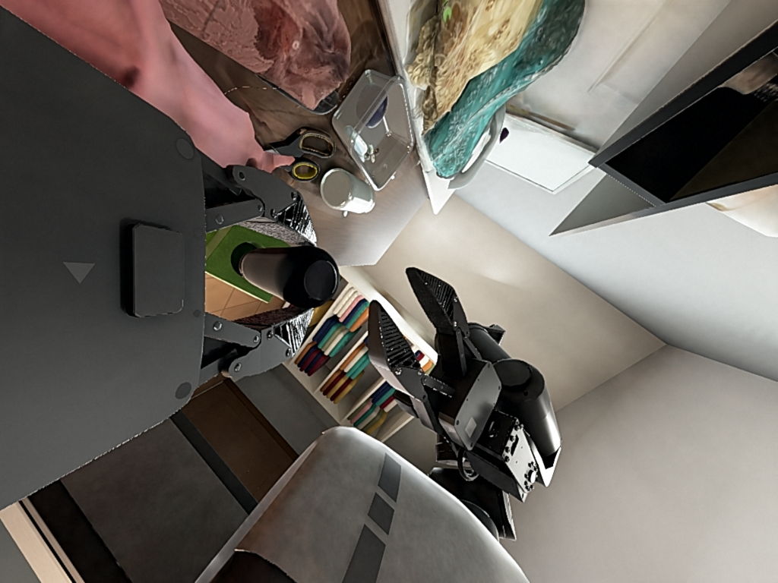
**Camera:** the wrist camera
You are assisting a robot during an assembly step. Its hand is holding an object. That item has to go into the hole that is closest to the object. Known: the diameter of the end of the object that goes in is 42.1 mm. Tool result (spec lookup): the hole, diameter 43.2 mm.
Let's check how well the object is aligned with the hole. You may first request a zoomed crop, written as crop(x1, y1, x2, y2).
crop(190, 190, 340, 340)
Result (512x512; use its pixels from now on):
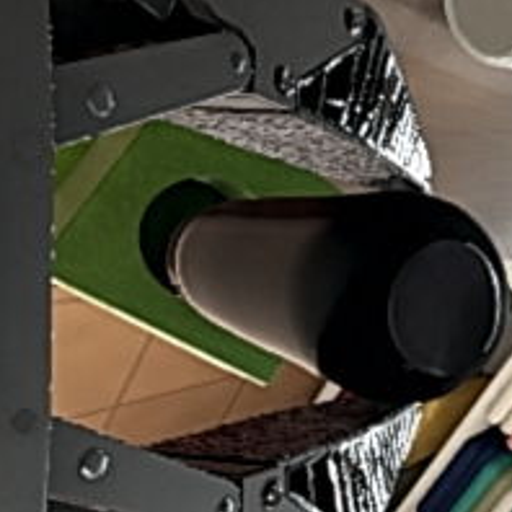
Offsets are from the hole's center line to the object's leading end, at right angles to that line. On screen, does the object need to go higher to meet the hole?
Yes
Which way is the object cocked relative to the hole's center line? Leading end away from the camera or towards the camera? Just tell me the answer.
Away
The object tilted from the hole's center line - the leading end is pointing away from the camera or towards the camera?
Away
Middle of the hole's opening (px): [212, 241]
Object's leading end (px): [231, 260]
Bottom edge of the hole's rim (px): [201, 303]
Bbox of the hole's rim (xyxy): [138, 176, 277, 303]
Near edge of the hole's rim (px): [138, 227]
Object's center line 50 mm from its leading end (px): [293, 274]
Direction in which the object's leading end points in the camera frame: [-0.73, -0.15, 0.66]
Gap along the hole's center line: 19.7 mm
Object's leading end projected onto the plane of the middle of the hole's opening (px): [209, 256]
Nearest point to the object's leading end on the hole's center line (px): [234, 244]
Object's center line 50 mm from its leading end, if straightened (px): [298, 274]
